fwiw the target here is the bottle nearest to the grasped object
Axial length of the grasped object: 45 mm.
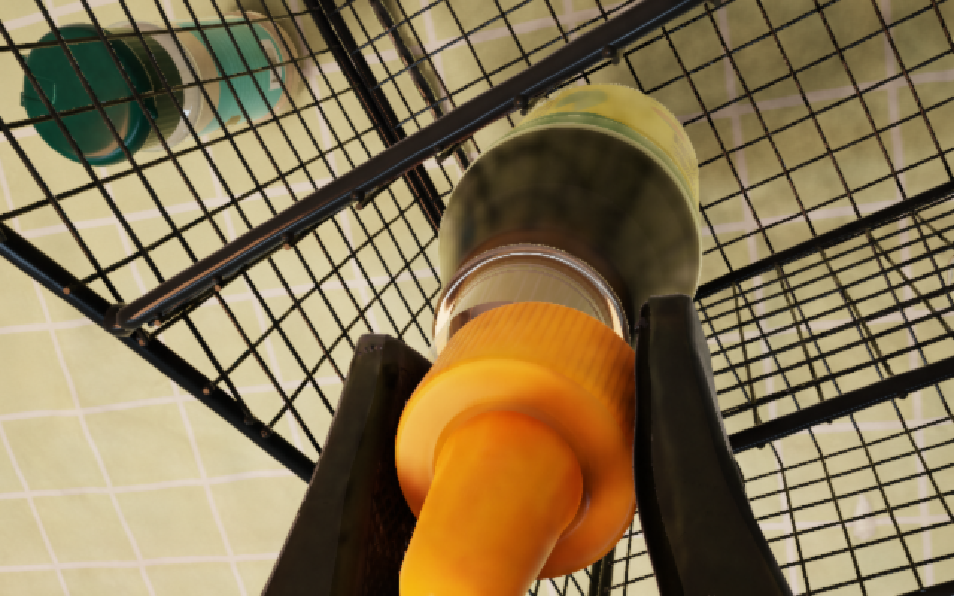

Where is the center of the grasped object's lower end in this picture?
(542, 409)
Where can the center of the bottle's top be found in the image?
(525, 347)
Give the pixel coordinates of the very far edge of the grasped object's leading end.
(505, 499)
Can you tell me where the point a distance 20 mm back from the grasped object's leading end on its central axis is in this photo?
(507, 482)
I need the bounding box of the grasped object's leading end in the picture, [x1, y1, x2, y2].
[432, 299, 659, 511]
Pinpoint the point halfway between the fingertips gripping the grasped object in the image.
(531, 345)
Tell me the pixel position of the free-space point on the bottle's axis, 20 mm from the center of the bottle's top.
(501, 402)
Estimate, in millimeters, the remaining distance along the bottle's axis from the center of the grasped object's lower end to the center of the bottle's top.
19.9 mm
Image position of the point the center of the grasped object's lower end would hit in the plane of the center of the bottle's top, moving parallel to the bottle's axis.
(560, 353)
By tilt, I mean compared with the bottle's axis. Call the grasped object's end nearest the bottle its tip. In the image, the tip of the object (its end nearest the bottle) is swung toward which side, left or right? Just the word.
right
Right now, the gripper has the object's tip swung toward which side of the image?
Right
